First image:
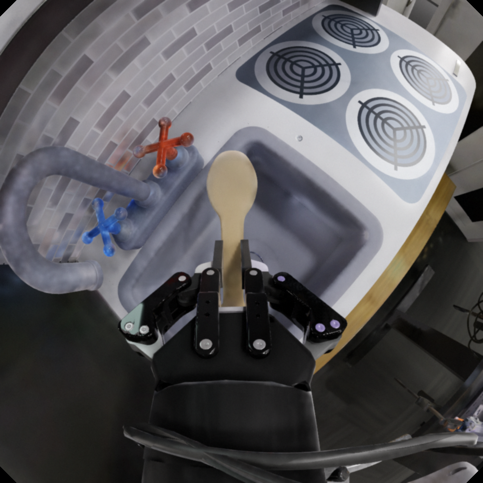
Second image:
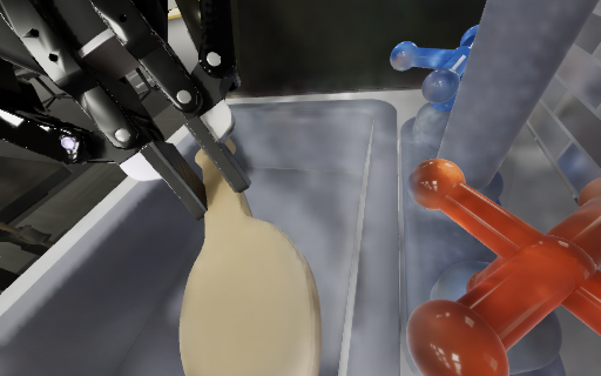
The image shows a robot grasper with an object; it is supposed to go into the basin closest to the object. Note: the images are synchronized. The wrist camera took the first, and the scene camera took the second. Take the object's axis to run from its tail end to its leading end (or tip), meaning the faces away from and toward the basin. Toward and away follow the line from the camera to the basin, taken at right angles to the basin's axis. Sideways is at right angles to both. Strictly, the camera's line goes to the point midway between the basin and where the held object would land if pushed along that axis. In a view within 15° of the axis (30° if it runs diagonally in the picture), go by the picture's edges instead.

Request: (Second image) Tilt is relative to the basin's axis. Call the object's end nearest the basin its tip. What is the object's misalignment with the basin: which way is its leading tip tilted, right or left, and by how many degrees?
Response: Right, 10 degrees
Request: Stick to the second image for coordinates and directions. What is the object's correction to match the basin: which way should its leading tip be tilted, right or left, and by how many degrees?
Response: Left, 10 degrees
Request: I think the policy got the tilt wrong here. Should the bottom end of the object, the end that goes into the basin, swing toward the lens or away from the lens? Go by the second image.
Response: away
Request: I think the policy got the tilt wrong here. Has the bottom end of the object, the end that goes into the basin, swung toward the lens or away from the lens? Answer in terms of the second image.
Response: toward
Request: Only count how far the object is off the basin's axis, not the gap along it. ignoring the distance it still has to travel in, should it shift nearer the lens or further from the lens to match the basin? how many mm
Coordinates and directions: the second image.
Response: further from the lens, 24.2 mm
